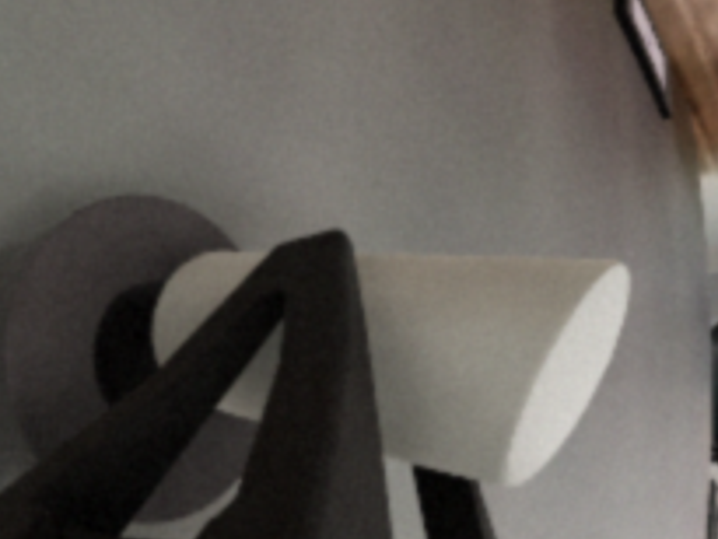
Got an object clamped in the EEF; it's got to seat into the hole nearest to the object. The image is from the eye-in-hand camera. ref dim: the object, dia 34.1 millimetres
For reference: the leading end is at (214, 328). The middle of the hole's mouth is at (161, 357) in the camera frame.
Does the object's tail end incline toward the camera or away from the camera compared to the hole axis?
toward

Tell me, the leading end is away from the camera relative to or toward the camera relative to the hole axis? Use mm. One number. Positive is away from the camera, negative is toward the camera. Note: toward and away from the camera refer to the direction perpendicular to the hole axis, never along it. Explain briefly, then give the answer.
Leading end at (214, 328), hole at (161, 357)
Gap along the axis ≈ 9.7 mm
Pushed straight in, it lands at (188, 331)
Its miss has a component of 30.3 px away from the camera
Scale that way ≈ 3.5 px/mm
Offset = 30.3 / 3.5 = 8.7 mm
=> 8.7

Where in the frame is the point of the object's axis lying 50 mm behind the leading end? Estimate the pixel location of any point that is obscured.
(391, 354)

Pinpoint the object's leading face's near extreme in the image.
(149, 334)

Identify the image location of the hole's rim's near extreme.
(94, 366)

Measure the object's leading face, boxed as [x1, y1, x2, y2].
[149, 251, 272, 403]

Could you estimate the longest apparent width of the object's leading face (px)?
152 px

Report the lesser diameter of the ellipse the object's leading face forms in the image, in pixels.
121 px

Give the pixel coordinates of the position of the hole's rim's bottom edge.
(170, 434)

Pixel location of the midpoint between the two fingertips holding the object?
(365, 302)

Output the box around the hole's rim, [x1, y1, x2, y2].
[93, 280, 220, 435]

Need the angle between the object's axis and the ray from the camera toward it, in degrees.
37°

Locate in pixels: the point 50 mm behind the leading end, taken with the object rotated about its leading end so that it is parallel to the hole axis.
(400, 302)

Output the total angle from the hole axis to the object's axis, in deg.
11°
